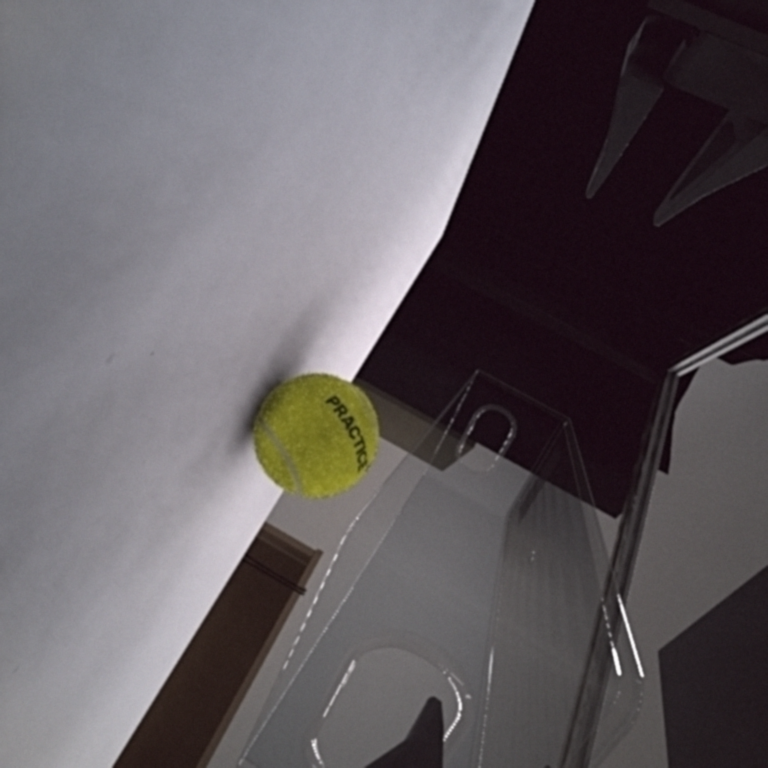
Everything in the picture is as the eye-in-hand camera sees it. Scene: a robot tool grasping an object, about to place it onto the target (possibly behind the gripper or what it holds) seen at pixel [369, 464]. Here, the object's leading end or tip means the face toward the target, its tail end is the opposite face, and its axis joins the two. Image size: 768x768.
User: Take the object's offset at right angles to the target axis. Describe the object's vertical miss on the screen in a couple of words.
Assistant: Too far up
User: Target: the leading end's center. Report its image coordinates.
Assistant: (408, 483)
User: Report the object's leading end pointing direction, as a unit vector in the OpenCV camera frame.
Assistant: [-0.87, -0.46, 0.21]
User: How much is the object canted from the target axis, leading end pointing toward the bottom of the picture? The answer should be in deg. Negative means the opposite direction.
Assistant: -1
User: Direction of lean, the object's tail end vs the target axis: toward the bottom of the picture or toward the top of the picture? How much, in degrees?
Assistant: Down, 1 deg
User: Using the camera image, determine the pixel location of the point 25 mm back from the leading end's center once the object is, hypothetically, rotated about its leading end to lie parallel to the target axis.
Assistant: (450, 506)
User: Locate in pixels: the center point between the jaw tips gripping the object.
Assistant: (480, 749)
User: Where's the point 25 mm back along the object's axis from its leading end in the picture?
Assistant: (451, 507)
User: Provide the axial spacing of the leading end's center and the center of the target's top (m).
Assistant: 0.023 m
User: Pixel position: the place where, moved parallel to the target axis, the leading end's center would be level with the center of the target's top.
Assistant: (370, 462)
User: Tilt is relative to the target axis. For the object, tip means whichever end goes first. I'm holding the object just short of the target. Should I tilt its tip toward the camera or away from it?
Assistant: Toward the camera.
